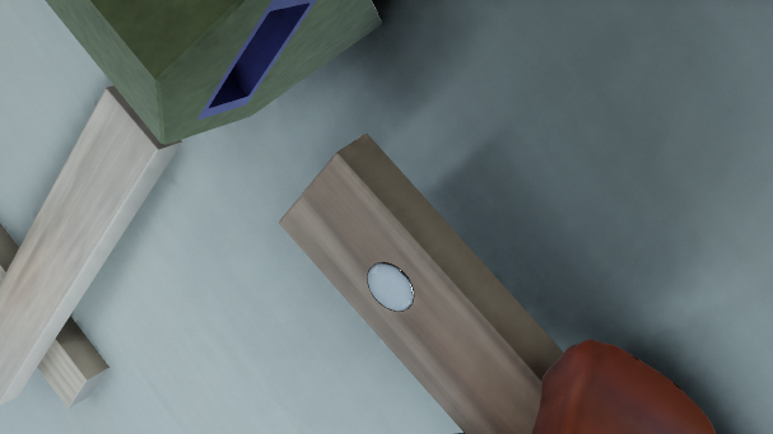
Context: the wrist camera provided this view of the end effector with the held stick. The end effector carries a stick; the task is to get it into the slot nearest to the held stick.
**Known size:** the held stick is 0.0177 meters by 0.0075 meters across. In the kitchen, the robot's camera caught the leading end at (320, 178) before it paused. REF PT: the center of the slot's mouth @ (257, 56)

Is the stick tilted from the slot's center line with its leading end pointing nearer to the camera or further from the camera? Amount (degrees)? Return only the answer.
6° nearer
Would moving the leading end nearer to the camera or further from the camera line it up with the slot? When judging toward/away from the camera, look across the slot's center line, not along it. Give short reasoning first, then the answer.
Leading end at (320, 178), slot at (257, 56)
Gap along the axis ≈ 16.8 mm
Pushed straight in, it lands at (245, 89)
Its miss has a component of 17.0 px further from the camera
Scale that way ≈ 2.67 px/mm
Offset = 17.0 / 2.67 = 6.4 mm
Final answer: nearer
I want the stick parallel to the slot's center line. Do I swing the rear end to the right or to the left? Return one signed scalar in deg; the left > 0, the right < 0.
+2
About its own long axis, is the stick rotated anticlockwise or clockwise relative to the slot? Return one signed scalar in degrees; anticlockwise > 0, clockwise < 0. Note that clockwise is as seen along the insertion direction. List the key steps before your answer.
Across its leading end, its midline runs from (292, 211) to (351, 141)
Matched to the slot, that would run from (288, 213) to (354, 139)
So it's rolled about 5° anticlockwise
Final answer: +5
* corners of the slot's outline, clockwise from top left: (268, 11), (311, 2), (248, 96), (207, 109)
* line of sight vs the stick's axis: 82°
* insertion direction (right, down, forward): [-0.64, -0.76, 0.16]
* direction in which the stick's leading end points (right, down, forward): [-0.67, -0.75, 0.05]
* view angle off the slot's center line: 68°
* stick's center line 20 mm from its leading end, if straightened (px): (413, 288)
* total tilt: 6°
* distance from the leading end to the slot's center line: 7.6 mm
